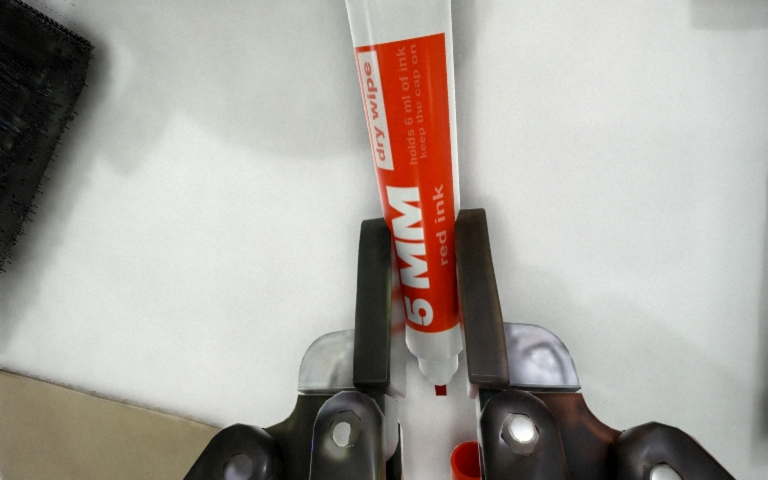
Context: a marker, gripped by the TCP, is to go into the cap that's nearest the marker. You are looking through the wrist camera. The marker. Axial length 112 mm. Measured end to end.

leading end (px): [441, 391]
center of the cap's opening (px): [473, 460]
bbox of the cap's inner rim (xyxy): [454, 444, 493, 477]
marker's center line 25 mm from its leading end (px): [434, 329]
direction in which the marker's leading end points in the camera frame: [0.15, 0.86, 0.48]
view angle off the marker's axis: 39°
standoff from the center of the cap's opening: 26 mm
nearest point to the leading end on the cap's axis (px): [465, 394]
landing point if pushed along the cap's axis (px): [451, 455]

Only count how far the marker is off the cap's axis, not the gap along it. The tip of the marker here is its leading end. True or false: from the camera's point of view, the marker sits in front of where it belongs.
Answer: False

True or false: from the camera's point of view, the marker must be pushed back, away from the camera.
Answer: False

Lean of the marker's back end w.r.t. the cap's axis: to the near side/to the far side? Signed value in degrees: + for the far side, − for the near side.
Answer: -10

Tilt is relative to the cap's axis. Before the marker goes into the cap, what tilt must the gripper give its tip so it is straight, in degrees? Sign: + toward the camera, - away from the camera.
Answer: +10°
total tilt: 10°
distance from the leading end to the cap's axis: 7 mm
